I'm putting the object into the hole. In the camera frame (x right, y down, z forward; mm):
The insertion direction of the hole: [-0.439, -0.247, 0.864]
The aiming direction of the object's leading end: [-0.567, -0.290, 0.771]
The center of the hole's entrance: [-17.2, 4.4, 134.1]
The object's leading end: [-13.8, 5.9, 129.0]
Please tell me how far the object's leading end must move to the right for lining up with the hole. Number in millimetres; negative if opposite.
-1

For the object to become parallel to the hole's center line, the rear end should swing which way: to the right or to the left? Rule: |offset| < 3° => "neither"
left

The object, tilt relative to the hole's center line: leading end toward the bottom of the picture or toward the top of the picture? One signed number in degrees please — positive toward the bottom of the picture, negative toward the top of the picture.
-4

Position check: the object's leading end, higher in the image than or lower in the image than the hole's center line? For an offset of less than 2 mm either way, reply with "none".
none
